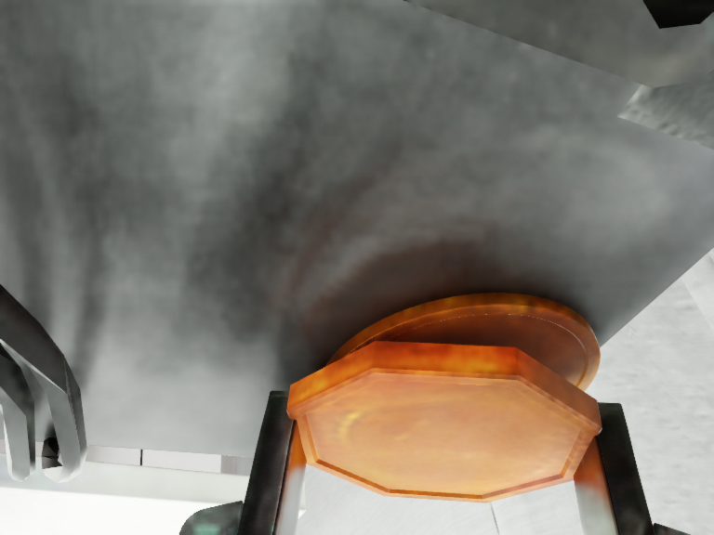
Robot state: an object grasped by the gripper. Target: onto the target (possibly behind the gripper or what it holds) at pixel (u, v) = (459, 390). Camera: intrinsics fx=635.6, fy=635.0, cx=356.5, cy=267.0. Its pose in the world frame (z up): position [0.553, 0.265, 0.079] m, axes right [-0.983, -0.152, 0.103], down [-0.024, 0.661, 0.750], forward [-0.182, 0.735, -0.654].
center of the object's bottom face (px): (438, 418)
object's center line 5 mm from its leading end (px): (438, 439)
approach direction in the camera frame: [-0.10, -0.75, 0.65]
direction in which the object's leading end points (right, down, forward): [0.08, -0.77, 0.63]
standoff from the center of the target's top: 8.8 mm
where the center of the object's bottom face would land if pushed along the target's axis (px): (431, 384)

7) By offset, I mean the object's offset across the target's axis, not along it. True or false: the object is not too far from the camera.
True

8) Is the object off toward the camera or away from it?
toward

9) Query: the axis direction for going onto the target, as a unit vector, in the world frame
[0.00, 0.00, -1.00]

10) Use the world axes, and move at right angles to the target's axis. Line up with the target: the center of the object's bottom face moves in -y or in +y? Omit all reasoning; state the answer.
+y

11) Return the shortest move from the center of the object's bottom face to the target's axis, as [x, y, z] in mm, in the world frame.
[-7.6, 3.0, 0.0]
